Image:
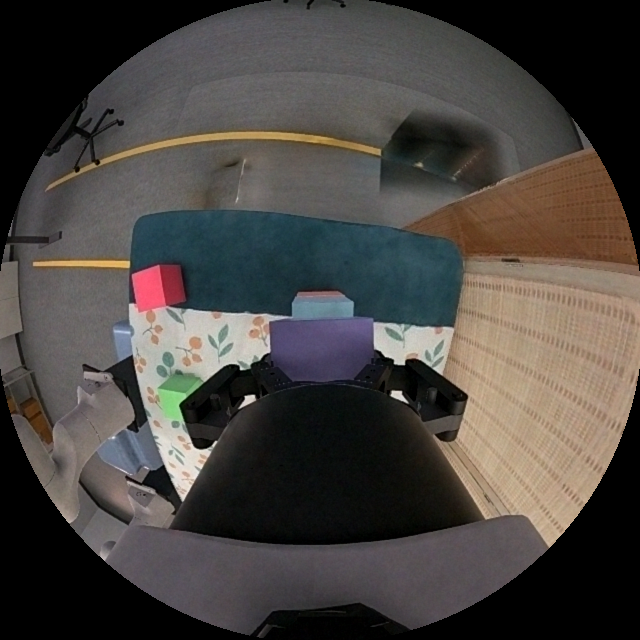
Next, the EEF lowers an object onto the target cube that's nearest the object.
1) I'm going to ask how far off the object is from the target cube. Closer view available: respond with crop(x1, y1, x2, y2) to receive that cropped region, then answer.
crop(240, 270, 380, 410)
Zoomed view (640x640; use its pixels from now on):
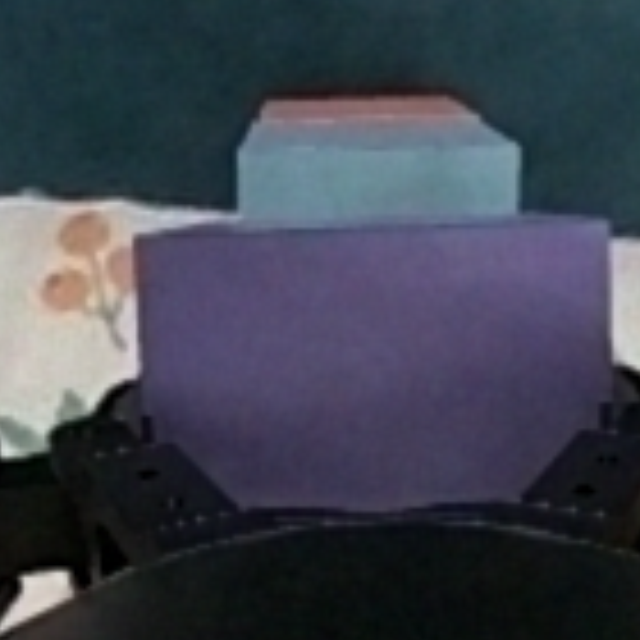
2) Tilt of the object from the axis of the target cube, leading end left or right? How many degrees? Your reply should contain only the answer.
Right, 2°
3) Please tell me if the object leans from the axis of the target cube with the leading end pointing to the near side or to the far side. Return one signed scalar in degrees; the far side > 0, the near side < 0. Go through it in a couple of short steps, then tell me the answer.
If it were straight, the object would be seen about 21° from end-on
It's seen about 10° from end-on
Its rear end leans 21 - 10 = 11° to the near side, so its leading end points to the far side
=> +11
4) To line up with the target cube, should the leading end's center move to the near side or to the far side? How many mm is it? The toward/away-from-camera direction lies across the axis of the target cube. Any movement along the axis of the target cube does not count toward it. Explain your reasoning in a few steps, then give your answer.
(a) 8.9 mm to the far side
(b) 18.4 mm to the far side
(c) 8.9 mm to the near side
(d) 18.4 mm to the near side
Leading end at (376,380), target cube at (381,286)
Gap along the axis ≈ 40.8 mm
Pushed straight on, it lands at (365,324)
Its miss has a component of 33.7 px to the far side
Scale that way ≈ 3.78 px/mm
Offset = 33.7 / 3.78 = 8.9 mm
=> c
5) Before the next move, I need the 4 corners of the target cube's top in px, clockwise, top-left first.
(235,150), (520,143), (515,410), (249,421)
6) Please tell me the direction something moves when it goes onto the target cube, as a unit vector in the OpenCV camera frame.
[-0.06, -0.21, 0.98]
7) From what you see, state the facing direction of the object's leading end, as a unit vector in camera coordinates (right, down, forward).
[0.01, -0.03, 1.00]
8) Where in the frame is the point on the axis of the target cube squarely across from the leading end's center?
(395,336)
